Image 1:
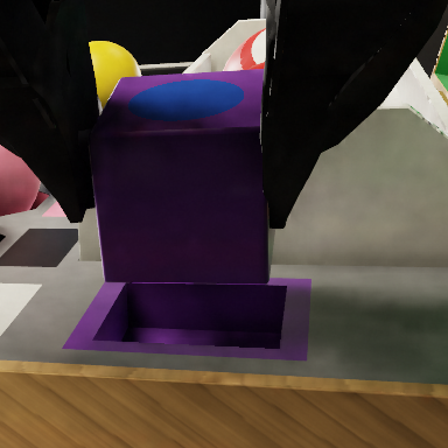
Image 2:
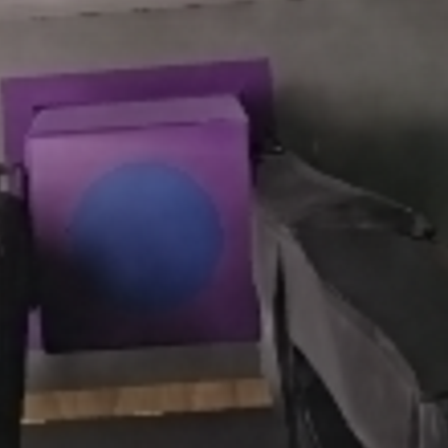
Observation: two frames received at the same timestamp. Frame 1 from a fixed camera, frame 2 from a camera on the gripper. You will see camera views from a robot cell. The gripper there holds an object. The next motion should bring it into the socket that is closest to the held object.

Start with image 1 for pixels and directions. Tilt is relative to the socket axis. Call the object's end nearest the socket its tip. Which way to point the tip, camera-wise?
Toward the camera.
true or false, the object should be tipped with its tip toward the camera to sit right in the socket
true
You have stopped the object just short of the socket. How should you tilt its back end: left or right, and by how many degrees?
Right, 2°
